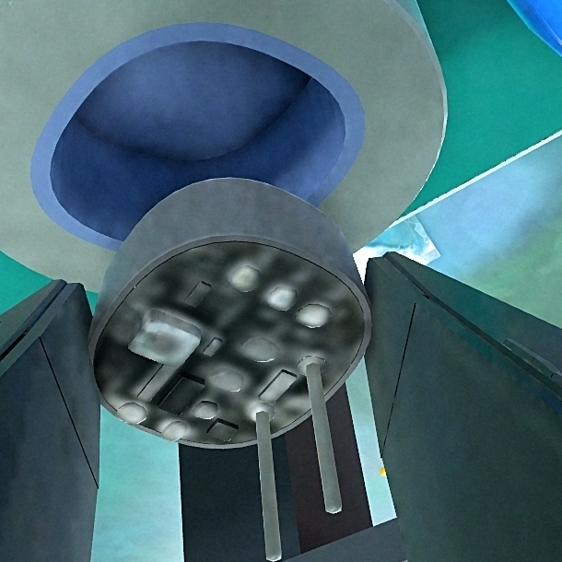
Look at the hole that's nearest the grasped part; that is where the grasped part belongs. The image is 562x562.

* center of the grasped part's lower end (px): (224, 280)
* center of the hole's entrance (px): (198, 161)
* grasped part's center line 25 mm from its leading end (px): (234, 485)
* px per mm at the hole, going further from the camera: 7.0
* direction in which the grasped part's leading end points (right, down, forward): [-0.08, -0.57, 0.82]
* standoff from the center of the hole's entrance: 6.1 mm
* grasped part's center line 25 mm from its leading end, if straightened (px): (248, 521)
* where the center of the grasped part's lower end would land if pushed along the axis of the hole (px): (220, 234)
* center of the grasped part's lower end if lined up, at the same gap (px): (202, 208)
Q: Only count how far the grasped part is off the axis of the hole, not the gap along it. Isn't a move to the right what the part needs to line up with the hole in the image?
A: No
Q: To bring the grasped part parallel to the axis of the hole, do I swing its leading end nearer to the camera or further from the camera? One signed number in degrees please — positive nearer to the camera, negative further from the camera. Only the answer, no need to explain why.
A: 14
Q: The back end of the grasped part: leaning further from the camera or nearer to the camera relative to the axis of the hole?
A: nearer
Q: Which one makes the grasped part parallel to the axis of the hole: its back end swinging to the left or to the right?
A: right
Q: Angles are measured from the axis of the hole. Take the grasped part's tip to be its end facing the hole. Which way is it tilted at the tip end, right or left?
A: right
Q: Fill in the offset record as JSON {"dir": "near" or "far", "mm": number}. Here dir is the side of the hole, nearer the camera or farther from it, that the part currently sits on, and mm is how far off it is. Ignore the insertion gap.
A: {"dir": "far", "mm": 11.8}
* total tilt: 14 deg
